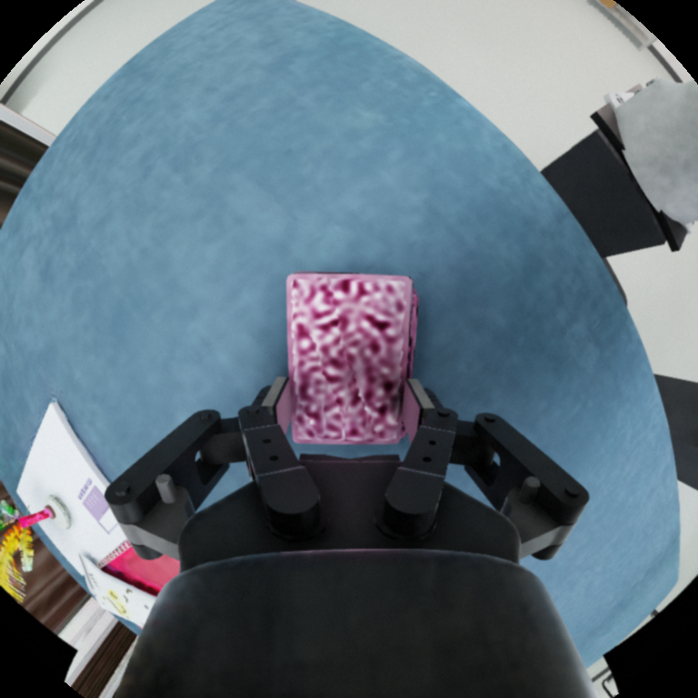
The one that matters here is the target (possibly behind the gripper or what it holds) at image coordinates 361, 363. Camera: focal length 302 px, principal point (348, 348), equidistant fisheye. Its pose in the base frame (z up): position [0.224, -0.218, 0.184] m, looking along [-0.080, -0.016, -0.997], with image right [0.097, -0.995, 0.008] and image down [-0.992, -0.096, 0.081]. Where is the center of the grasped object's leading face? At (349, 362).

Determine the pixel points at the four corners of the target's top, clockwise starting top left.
(314, 281), (417, 288), (405, 438), (307, 434)
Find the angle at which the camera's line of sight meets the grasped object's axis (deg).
17°
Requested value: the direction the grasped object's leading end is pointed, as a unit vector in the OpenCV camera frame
[-0.02, -0.24, 0.97]
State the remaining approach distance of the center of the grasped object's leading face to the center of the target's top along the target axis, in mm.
Hard to tell when looking along the axis: about 11 to 30 mm. A side view would help.
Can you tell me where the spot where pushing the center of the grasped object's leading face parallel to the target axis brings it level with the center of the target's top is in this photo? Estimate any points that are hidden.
(349, 358)
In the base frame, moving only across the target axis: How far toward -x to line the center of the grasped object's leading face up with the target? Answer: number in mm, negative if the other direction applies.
2
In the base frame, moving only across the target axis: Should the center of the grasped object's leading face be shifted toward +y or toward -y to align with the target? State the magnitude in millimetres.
-y, 7 mm
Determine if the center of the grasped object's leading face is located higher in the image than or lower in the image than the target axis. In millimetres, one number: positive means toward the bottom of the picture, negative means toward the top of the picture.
-3
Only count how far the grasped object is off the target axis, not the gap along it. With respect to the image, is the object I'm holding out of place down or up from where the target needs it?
up
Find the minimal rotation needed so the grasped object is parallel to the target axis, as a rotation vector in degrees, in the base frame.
[-1, 9, 0]
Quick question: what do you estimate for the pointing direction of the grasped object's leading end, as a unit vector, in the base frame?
[0.16, 0.03, -0.99]
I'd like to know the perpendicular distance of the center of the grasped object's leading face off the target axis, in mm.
8 mm
